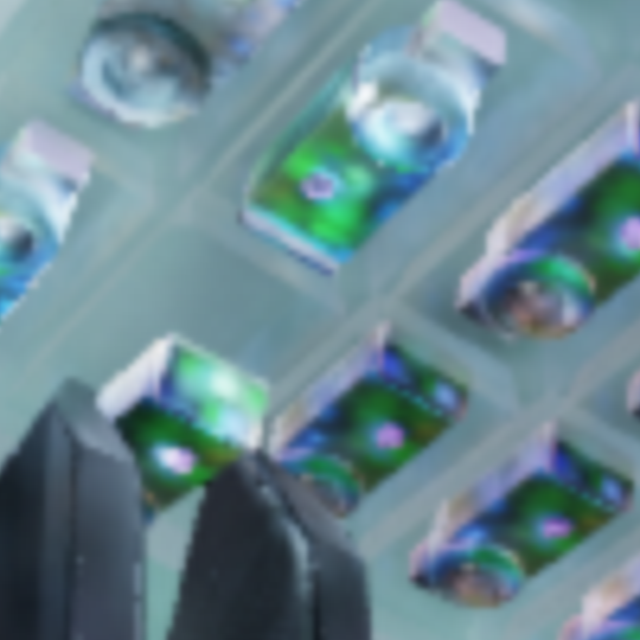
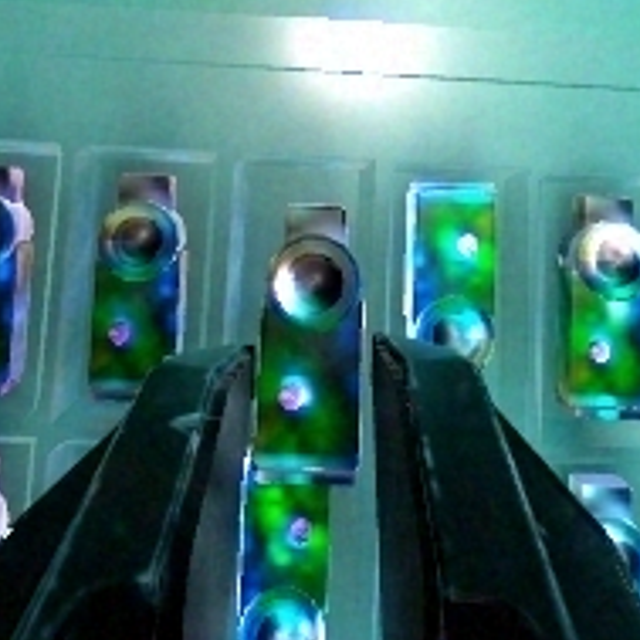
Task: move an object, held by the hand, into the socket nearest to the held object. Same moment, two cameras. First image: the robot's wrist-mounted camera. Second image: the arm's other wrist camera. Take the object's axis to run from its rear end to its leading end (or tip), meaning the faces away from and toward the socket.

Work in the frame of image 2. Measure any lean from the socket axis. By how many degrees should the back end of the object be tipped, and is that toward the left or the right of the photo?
3°, toward the right.
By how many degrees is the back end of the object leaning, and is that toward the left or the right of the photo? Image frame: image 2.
3°, toward the left.
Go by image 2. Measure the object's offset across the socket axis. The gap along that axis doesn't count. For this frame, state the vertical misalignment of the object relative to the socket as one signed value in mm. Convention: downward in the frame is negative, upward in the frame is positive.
-3.8 mm
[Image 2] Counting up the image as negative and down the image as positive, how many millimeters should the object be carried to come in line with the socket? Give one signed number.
-3.8 mm
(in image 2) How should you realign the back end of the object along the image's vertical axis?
Tilt it down
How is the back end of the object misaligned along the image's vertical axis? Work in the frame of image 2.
Tilted up
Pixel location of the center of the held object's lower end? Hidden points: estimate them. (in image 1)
(146, 420)
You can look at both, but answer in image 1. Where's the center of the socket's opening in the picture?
(165, 363)
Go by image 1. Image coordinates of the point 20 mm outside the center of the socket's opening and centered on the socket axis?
(126, 502)
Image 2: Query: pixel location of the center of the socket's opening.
(298, 292)
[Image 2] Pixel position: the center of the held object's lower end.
(311, 333)
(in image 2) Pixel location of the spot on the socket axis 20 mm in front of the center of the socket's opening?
(302, 312)
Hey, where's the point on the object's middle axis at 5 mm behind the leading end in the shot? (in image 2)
(311, 335)
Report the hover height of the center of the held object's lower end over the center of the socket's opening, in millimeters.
11.9 mm
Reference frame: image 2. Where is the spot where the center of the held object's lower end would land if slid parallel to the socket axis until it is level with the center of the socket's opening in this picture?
(308, 318)
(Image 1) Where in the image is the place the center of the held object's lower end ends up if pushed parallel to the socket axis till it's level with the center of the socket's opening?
(169, 339)
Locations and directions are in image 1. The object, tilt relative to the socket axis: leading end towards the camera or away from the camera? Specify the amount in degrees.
towards, 7°
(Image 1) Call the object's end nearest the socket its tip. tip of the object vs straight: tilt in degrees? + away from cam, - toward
-7°
